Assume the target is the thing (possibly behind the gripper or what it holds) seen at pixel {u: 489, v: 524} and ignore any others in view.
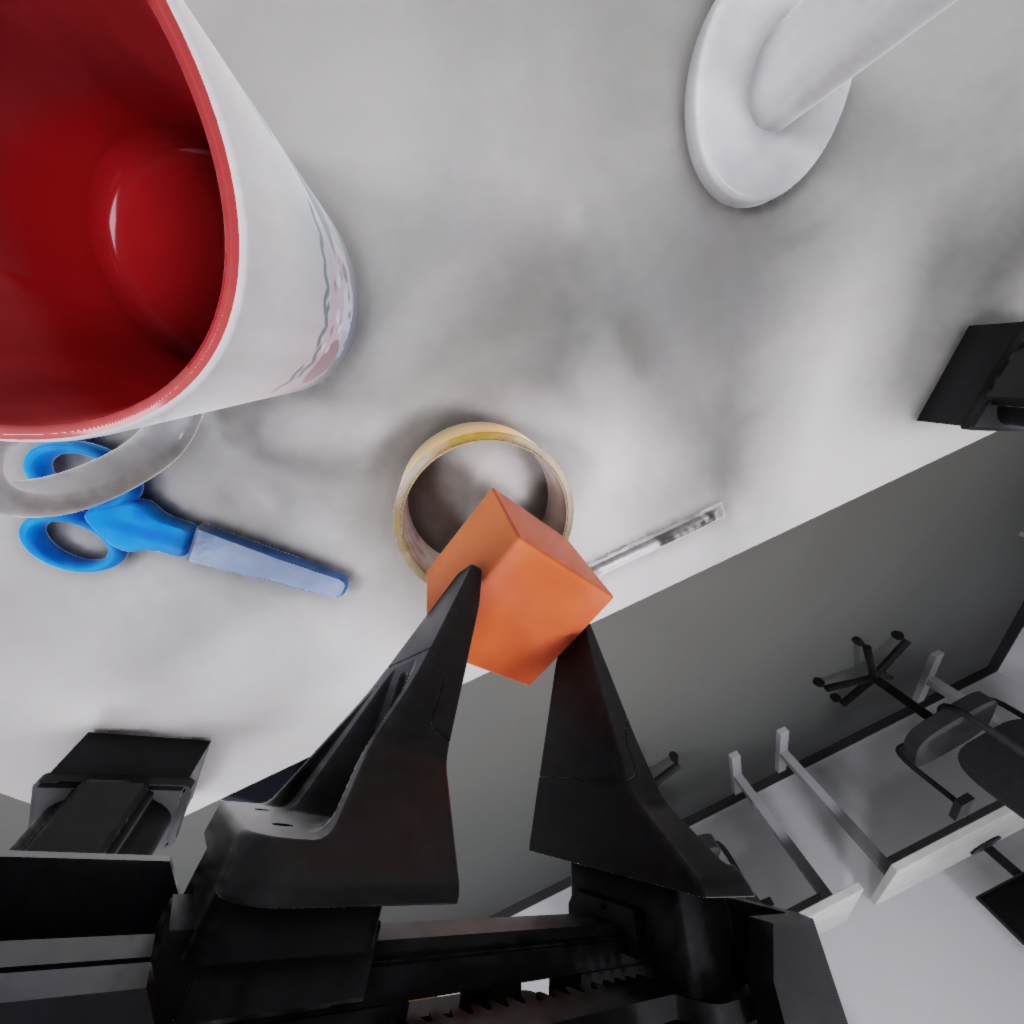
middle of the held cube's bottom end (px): (499, 554)
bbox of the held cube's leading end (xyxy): [425, 486, 567, 610]
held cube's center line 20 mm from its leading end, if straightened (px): (507, 578)
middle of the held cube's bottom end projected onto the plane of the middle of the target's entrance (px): (498, 551)
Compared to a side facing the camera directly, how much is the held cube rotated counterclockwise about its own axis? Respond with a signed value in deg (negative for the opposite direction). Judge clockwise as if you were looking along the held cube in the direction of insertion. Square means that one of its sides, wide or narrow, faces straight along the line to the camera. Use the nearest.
34
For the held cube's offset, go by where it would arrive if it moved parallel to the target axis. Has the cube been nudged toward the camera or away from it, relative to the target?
Away from it
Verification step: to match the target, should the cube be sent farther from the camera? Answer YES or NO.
NO
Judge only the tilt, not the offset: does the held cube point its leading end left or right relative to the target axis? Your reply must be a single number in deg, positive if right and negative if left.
-1
